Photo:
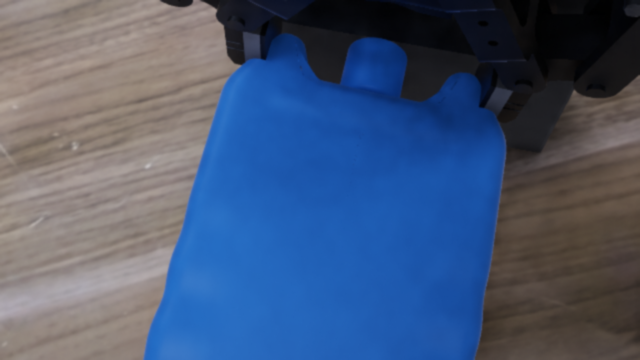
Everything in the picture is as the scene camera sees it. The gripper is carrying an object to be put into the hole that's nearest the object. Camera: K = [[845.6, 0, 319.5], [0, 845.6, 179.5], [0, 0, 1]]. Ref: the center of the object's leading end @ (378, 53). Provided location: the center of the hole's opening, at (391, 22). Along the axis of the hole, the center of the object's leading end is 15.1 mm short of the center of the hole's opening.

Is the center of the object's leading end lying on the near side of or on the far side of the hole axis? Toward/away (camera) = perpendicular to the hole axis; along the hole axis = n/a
Near side

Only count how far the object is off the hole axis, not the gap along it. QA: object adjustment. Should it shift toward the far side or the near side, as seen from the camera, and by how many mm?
Far side, 4.8 mm

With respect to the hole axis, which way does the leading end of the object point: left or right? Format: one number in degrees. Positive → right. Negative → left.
0

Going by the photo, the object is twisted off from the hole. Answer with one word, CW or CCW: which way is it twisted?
CW

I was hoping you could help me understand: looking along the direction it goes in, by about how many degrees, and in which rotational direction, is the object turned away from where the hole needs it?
5° clockwise

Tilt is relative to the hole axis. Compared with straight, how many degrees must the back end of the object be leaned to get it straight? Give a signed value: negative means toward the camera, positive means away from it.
+5°

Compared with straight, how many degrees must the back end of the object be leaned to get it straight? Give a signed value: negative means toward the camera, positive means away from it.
+5°

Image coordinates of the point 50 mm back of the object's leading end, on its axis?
(347, 192)

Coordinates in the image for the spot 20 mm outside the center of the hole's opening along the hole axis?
(379, 74)

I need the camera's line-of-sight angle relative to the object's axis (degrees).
57°

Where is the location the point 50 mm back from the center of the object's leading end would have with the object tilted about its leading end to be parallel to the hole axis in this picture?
(345, 196)

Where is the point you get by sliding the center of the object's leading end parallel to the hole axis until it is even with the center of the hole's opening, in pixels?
(387, 13)
